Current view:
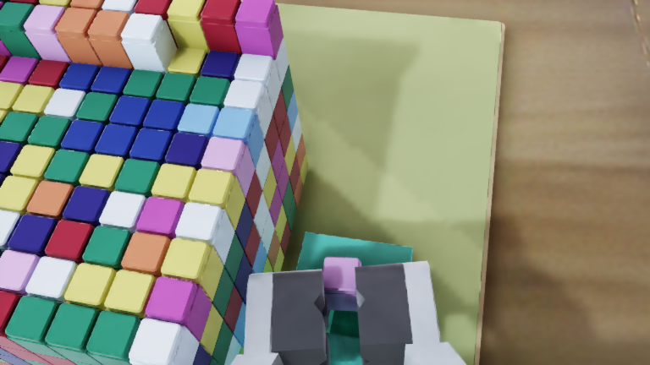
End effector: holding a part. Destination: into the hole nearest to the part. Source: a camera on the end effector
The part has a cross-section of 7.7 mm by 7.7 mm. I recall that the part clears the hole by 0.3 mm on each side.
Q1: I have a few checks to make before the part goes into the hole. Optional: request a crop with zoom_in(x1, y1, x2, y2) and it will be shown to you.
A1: zoom_in(300, 235, 430, 365)
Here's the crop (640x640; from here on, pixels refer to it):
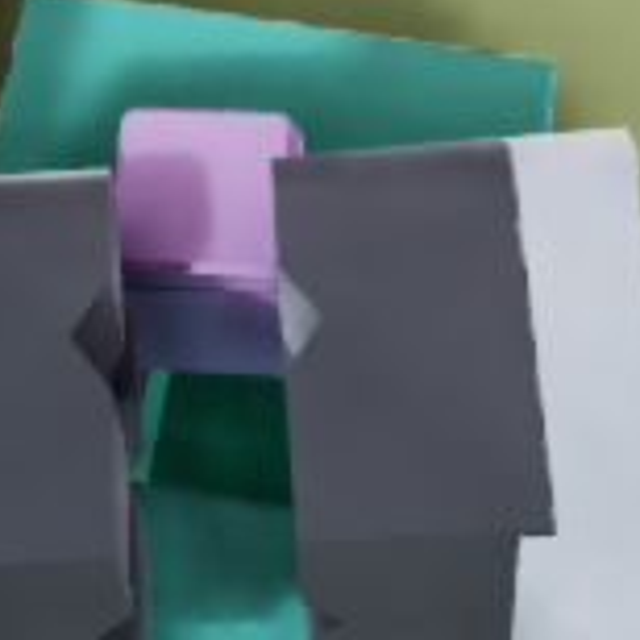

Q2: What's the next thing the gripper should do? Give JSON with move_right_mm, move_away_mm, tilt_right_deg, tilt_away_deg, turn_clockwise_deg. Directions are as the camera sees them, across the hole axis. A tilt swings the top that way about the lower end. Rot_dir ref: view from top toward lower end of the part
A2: {"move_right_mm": -0.1, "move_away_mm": -3.0, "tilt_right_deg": 0, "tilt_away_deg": -1, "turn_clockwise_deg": 7}

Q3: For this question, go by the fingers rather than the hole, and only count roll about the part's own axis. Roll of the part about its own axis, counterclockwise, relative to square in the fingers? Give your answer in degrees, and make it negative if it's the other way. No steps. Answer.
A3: -7
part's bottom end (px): (217, 292)
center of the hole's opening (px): (233, 408)
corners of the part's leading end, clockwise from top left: (140, 208), (308, 217), (298, 378), (125, 369)
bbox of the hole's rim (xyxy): [127, 309, 337, 511]
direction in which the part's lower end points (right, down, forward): [0.08, 0.54, 0.84]
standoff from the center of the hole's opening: 7.0 mm
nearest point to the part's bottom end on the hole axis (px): (225, 355)
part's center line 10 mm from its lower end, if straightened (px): (204, 204)
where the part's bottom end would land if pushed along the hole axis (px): (226, 347)
